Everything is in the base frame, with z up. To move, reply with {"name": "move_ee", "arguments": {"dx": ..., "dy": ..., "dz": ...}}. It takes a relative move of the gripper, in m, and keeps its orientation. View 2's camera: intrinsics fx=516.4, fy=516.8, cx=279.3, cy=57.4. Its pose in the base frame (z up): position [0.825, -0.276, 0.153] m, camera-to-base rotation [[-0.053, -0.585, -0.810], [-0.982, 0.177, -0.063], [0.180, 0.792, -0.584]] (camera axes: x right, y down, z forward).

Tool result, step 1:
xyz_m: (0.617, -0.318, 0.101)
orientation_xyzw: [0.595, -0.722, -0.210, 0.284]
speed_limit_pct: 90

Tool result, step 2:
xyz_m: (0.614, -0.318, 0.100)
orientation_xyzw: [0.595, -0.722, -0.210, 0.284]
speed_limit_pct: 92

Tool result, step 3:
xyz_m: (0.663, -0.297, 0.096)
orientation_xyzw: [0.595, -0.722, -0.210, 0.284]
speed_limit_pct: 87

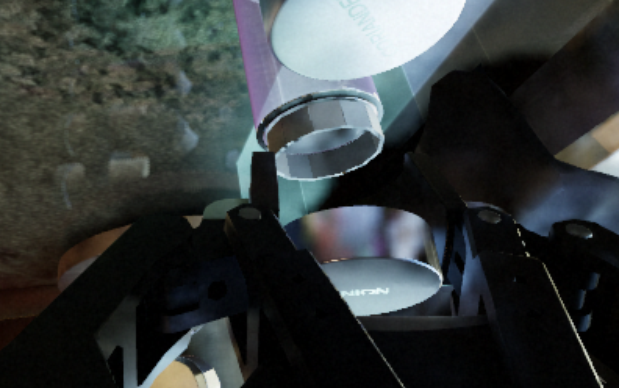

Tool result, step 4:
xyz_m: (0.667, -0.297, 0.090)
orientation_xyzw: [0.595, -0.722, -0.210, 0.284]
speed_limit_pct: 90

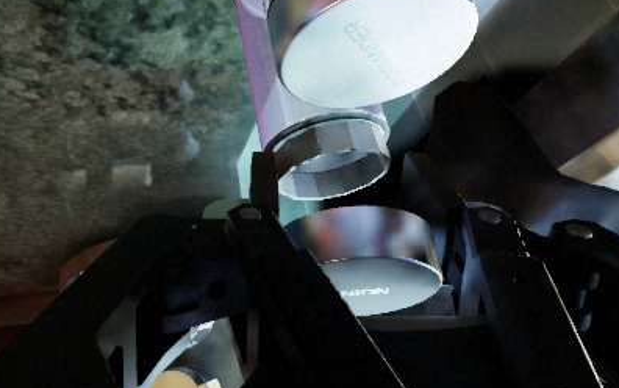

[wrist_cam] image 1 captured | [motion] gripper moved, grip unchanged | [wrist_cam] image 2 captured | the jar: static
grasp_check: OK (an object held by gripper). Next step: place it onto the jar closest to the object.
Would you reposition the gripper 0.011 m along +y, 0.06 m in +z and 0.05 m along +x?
{"name": "move_ee", "arguments": {"dx": 0.050, "dy": 0.011, "dz": 0.060}}
